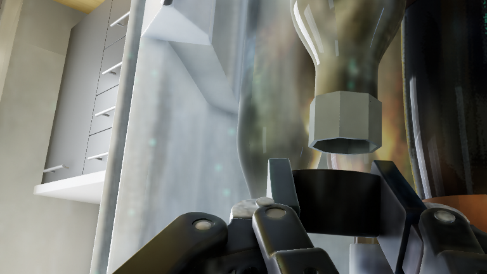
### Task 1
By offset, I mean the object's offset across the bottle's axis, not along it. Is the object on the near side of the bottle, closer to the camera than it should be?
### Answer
Yes

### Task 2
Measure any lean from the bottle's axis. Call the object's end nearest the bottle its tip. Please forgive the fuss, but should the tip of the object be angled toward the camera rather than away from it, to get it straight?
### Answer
No

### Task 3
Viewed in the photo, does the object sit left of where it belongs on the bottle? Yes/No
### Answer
Yes

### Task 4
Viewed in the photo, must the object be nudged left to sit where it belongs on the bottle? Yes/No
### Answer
No
